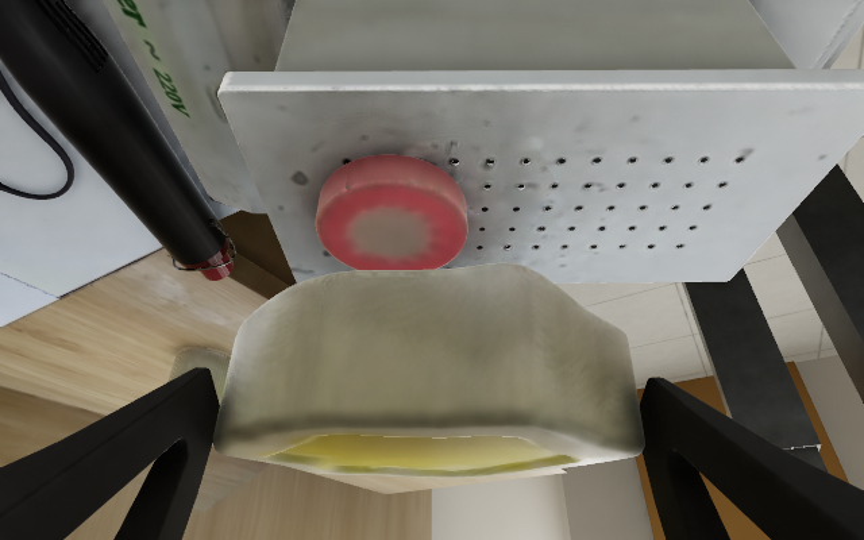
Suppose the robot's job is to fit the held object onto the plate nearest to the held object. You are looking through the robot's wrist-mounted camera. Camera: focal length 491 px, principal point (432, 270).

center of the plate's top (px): (531, 208)
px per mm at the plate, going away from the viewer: 2.1
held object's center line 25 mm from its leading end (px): (429, 440)
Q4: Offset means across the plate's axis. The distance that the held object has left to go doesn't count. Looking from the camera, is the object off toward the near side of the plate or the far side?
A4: Near side
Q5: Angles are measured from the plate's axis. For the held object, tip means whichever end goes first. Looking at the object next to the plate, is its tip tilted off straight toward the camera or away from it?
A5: Its tip is tilted off toward the camera.
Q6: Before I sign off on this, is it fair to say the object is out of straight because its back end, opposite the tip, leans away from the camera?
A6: Yes
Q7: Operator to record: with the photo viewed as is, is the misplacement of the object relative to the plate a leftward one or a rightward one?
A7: Leftward
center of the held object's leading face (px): (430, 339)
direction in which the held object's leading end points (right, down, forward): [0.01, -0.88, 0.47]
